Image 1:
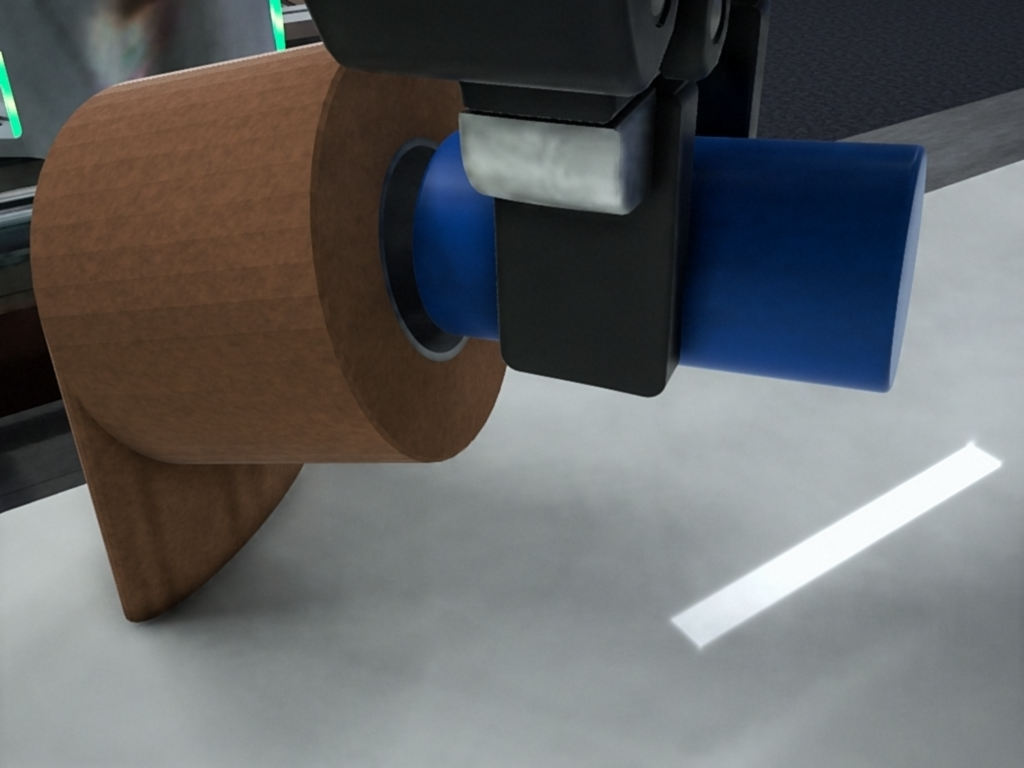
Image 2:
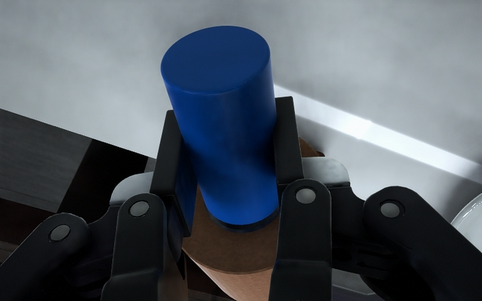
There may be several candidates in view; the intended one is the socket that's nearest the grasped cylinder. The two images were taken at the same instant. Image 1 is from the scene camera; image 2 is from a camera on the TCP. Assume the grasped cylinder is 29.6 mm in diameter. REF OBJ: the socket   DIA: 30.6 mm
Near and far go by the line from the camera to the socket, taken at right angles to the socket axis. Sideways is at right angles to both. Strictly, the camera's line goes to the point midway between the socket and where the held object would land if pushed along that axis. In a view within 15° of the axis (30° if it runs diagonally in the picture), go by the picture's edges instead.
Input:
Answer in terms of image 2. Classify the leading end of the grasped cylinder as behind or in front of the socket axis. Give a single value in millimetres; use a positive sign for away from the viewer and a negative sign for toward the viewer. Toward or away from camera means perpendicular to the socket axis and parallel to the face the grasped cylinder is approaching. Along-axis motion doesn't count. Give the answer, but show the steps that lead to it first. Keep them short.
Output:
Image 2: leading end at (243, 191), socket at (245, 192)
Image 1: leading end at (462, 233), socket at (435, 250)
Let g be the gap along the axis, d the offset away from image 2's camera, and s the offset to the right in image 2
s ≈ -0.4 mm
In image 2 it looks 0.7 mm out along the axis: 0.52 g + 0.85 d = 0.7
In image 1 it looks 4.2 mm out along the axis: 0.89 g + 0.31 d - 0.32 s = 4.2
Solving: g = 5.4 mm, d = -2.5 mm
Answer: -2.5

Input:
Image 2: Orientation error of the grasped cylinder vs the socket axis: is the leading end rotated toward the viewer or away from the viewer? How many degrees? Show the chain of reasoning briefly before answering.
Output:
Leading end at (243, 191)
50 mm back along its center line: (220, 86)
If it were straight, that would be at (199, 106)
The difference has a component of 10.5 px away from the viewer
At about 2.58 px/mm, that's 10.5 / 2.58 = 4.1 mm
Its tail end leans asin(4.1 / 50) = 5° that way, so its leading end points toward the viewer
Answer: toward, 5°
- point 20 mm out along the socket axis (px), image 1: (562, 237)
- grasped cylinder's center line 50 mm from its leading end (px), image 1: (818, 264)
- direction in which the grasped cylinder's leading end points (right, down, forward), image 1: [-0.90, -0.14, 0.41]
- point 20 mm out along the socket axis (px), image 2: (231, 165)
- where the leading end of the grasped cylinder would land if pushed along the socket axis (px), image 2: (247, 197)
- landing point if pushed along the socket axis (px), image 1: (429, 236)

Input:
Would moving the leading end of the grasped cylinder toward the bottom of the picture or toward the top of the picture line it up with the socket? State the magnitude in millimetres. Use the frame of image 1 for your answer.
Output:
down, 2.1 mm
